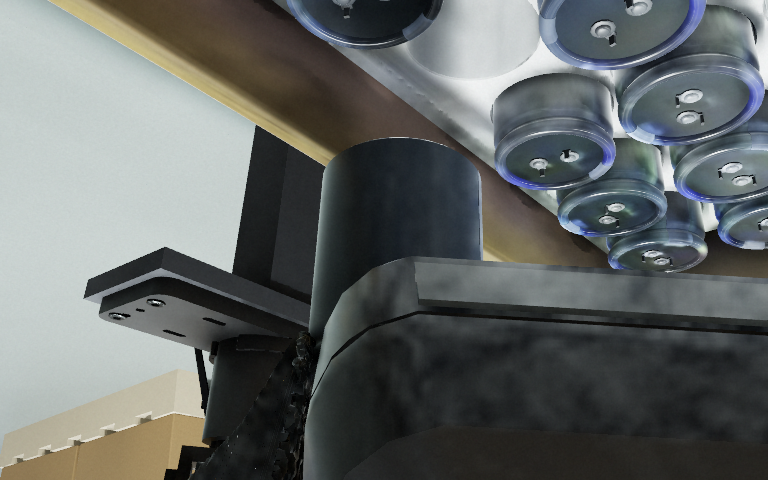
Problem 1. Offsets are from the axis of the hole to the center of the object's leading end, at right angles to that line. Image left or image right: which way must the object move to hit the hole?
Image right

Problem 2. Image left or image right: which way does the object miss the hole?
Image left

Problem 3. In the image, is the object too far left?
Yes

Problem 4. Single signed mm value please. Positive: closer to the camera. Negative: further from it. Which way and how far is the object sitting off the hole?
11.3

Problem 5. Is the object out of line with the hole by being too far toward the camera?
Yes

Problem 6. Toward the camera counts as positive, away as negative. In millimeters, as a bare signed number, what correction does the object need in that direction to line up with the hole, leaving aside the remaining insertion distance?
-11.3
